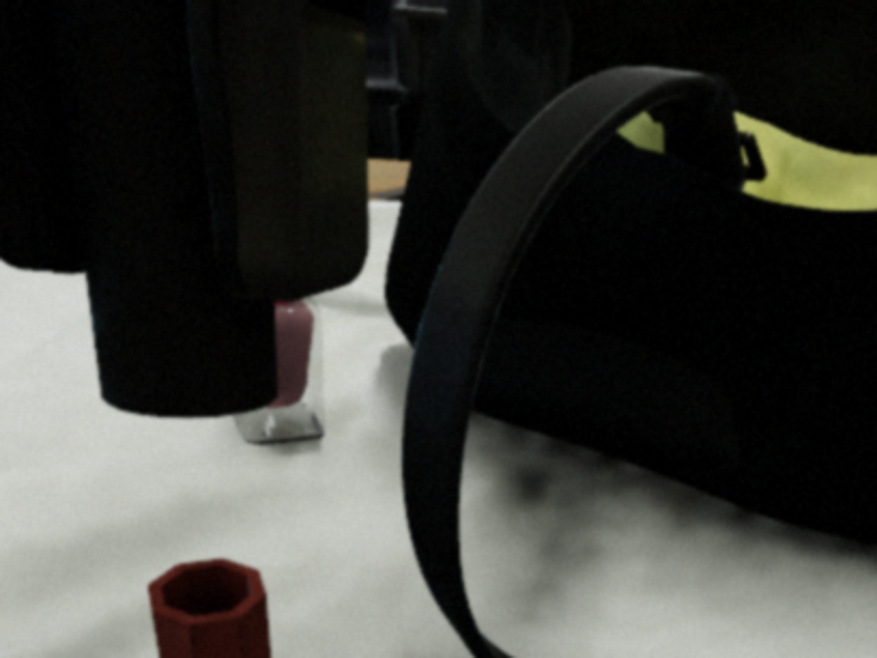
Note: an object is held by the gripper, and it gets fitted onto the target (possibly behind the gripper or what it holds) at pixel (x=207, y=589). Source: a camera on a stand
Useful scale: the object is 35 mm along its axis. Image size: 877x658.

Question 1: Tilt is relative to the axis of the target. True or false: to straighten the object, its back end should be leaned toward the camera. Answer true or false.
true
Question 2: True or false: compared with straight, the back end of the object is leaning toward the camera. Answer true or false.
false
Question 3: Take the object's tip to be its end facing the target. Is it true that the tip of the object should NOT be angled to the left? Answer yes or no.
yes
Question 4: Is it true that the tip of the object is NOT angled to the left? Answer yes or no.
no
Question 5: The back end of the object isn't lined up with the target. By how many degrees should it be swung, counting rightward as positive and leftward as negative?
-2°
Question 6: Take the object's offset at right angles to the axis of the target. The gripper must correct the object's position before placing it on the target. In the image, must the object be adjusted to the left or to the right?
To the left
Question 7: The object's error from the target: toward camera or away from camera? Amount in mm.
Away from camera, 4.8 mm.
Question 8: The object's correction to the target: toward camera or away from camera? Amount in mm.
Toward camera, 4.8 mm.
